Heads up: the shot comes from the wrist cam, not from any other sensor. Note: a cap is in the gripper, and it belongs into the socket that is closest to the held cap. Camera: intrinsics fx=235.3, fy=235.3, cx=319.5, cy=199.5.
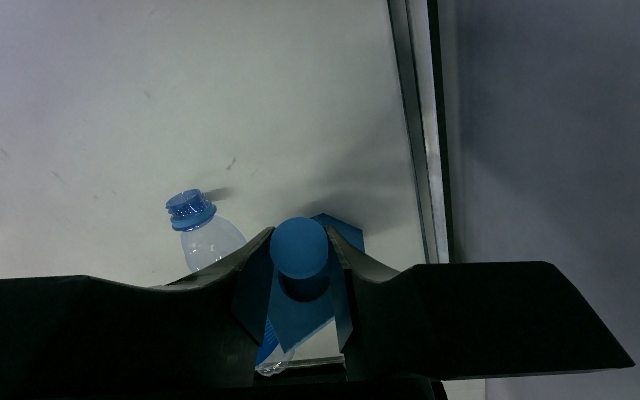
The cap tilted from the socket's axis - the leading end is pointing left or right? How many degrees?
Left, 11°

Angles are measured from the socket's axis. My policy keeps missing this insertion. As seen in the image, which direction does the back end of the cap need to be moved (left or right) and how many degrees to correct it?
Left, 11 degrees

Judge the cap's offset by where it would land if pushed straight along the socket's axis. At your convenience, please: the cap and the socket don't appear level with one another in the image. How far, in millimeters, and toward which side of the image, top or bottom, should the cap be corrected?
Toward the bottom, 8.5 mm

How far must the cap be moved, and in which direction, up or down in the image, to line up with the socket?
8.5 mm down

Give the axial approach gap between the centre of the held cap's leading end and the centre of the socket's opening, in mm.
22.1 mm

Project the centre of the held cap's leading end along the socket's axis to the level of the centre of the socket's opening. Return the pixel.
(310, 258)

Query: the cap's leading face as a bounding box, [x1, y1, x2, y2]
[272, 224, 328, 279]

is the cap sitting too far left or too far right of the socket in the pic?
too far right

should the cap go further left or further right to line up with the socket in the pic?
further left

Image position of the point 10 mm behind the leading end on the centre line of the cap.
(298, 244)

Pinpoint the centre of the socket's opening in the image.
(304, 271)

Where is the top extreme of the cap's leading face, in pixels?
(301, 224)

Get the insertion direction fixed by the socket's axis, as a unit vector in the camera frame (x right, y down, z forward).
[0.21, 0.43, 0.88]

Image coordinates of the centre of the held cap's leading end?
(300, 250)

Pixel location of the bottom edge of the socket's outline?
(303, 302)

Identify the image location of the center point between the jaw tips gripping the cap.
(299, 222)

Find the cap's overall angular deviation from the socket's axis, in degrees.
11°
